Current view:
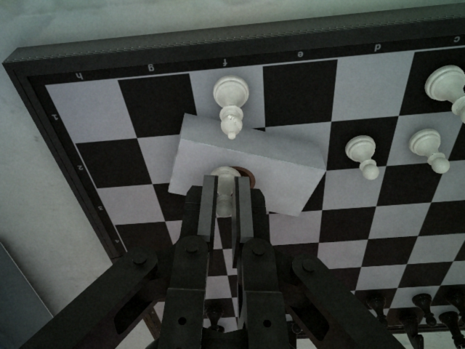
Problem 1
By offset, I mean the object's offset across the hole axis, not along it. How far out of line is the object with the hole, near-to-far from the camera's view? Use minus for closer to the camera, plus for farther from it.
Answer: -6 mm
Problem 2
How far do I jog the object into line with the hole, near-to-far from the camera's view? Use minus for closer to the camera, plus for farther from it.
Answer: +6 mm
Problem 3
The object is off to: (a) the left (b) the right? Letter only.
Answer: a
